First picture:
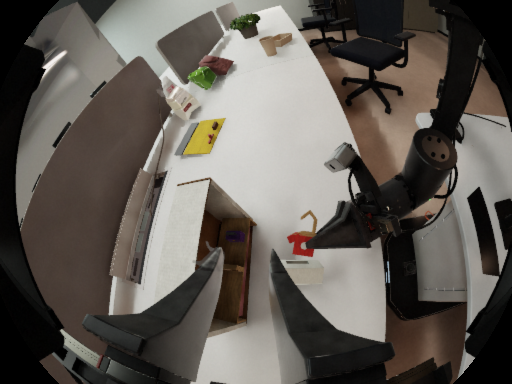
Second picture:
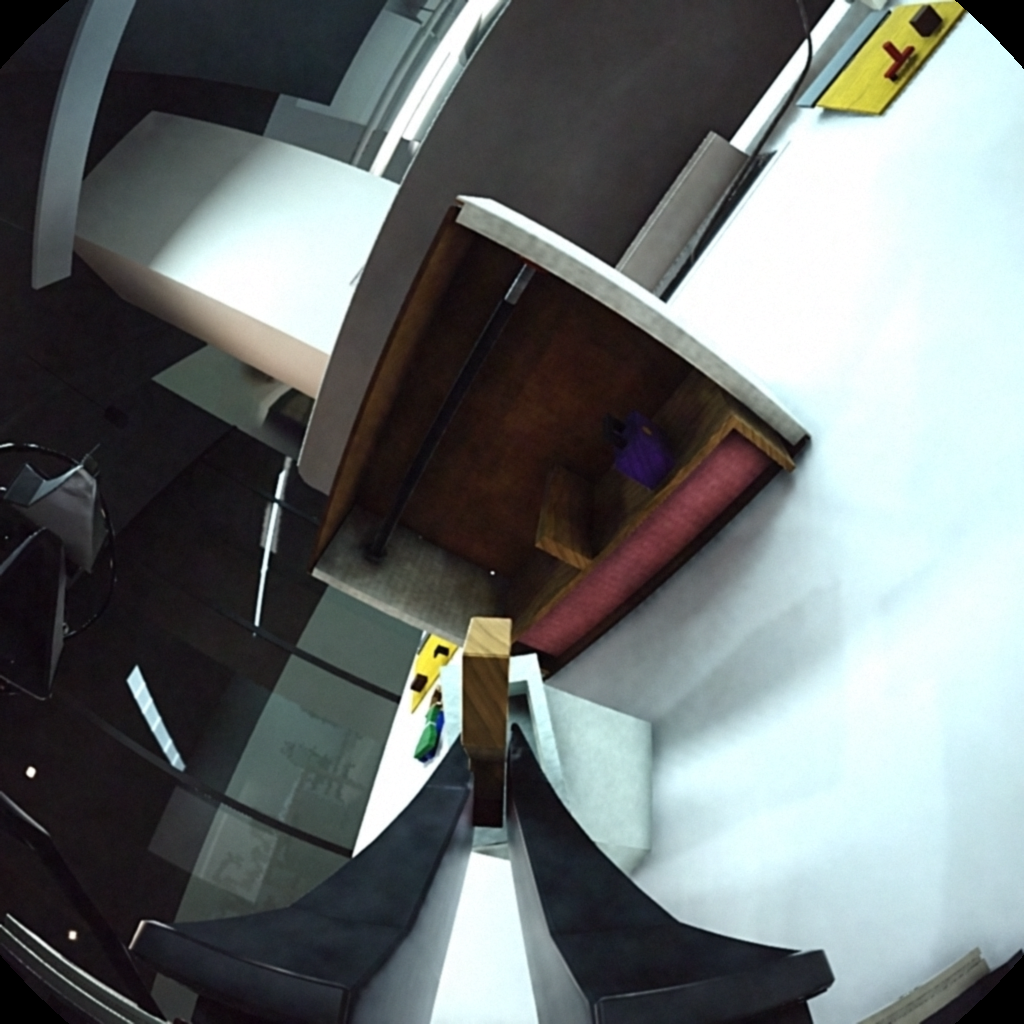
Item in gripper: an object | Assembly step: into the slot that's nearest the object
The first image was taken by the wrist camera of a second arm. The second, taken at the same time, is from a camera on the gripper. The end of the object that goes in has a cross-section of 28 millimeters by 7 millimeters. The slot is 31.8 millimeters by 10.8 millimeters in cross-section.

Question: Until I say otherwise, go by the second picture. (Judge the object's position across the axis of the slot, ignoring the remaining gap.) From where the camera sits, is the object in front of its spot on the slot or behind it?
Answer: in front

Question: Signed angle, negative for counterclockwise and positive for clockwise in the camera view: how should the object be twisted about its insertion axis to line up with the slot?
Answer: -12°

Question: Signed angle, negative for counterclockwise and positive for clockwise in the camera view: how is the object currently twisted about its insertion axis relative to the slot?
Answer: 12°

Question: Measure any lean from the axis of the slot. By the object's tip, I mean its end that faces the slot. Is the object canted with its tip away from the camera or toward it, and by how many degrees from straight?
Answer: Tip away from the camera, 5°

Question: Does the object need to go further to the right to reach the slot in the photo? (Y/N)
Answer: Y

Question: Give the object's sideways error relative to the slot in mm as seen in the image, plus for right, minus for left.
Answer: -7.2 mm

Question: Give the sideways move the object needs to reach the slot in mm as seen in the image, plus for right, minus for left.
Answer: +7.2 mm
